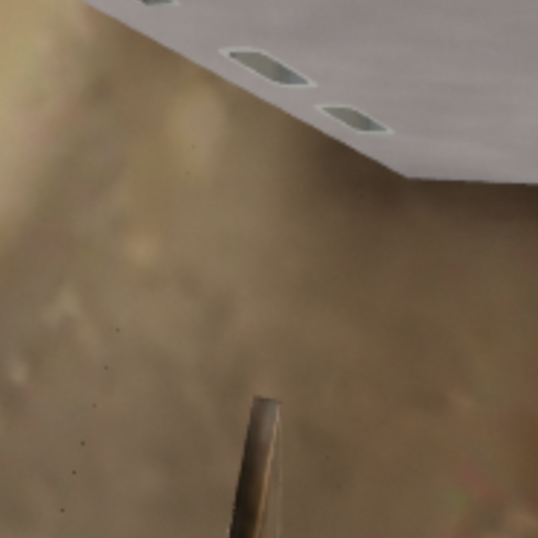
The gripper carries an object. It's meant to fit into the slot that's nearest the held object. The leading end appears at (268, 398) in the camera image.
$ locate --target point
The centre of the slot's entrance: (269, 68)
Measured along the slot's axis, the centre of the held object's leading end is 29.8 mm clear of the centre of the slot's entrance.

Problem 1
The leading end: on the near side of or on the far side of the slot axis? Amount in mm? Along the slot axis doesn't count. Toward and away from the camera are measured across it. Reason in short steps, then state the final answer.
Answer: Leading end at (268, 398), slot at (269, 68)
Gap along the axis ≈ 29.8 mm
Pushed straight in, it lands at (302, 64)
Its miss has a component of 7.9 px to the near side
Scale that way ≈ 2.66 px/mm
Offset = 7.9 / 2.66 = 3.0 mm
Answer: 3.0 mm to the near side
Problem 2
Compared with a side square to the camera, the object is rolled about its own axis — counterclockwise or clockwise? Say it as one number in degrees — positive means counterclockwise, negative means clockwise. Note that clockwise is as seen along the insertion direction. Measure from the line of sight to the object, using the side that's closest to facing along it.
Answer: 13
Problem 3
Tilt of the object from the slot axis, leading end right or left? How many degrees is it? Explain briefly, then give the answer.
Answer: Leading end at (268, 398)
10 mm back along its center line: (254, 521)
If it were straight, that would be at (255, 523)
The difference has a component of 1.6 px left
At about 12.33 px/mm, that's 1.6 / 12.33 = 0.1 mm
Its back end leans asin(0.1 / 10) = 1° that way, so its leading end points right
Answer: 1° right
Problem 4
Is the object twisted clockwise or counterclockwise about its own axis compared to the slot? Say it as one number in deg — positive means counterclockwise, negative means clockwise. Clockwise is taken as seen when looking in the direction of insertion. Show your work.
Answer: Across its leading end, its midline runs from (253, 395) to (283, 401)
Matched to the slot, that would run from (254, 395) to (281, 402)
So it's rolled about 14° clockwise
Answer: -14
